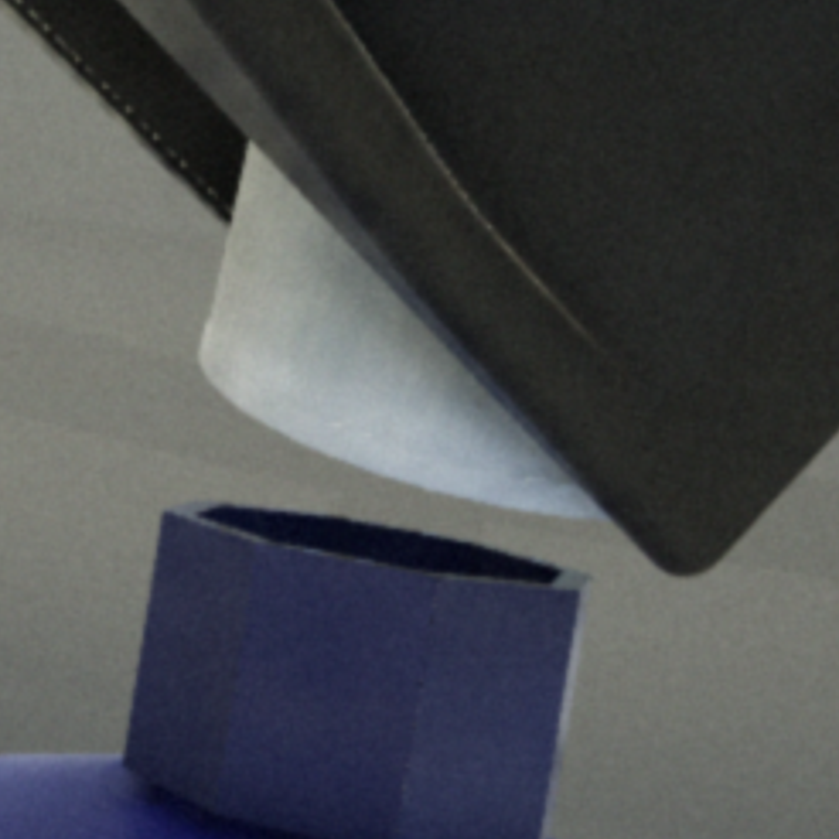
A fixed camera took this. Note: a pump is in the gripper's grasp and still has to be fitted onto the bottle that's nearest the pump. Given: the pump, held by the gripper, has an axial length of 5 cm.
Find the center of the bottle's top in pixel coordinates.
(378, 542)
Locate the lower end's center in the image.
(467, 412)
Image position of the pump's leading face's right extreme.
(745, 479)
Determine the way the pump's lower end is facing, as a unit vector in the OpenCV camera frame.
[-0.17, 0.95, 0.26]
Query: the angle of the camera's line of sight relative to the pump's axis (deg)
73.4
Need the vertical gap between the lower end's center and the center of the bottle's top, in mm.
7
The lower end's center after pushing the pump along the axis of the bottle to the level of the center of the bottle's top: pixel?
(444, 550)
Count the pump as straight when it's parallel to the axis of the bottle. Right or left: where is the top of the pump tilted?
right
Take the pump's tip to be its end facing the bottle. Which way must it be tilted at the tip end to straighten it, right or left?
right
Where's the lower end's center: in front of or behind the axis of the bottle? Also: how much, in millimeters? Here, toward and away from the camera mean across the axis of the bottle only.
2 mm behind
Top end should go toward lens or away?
away
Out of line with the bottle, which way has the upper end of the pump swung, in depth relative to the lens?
Toward the lens
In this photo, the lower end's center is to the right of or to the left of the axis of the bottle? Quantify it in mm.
3 mm right
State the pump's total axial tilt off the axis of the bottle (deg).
14.5
